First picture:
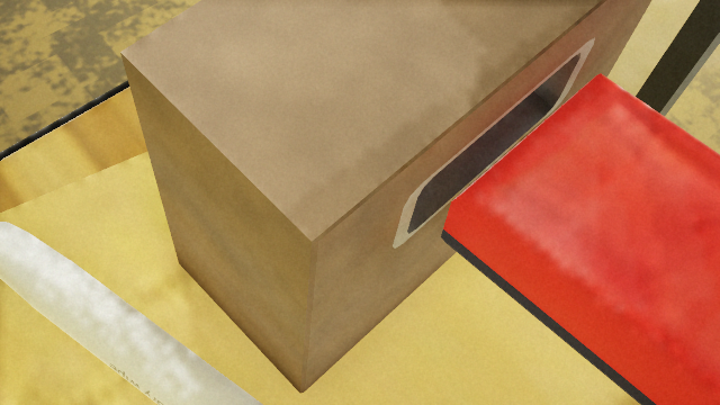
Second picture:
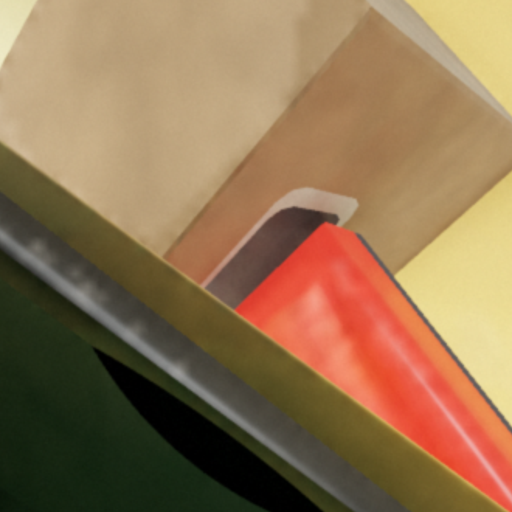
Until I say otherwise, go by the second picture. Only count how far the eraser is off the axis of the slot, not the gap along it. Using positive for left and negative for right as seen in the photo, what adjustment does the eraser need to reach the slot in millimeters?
+3 mm
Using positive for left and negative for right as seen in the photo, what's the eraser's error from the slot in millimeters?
-3 mm
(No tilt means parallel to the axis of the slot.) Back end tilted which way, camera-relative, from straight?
Toward the camera.
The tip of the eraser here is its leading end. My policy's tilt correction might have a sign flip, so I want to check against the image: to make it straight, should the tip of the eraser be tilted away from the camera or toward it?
The tip should be tilted toward the camera.
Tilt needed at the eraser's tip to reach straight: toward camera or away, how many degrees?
Toward, 4°
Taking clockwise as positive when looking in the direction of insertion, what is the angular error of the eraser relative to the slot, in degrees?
3°
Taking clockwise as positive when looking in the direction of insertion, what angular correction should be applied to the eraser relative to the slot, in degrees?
-3°
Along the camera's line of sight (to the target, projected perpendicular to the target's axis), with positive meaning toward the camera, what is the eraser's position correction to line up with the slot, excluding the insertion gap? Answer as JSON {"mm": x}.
{"mm": -1}
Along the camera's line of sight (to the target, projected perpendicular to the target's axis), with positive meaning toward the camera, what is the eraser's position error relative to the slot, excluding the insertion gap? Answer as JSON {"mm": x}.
{"mm": 1}
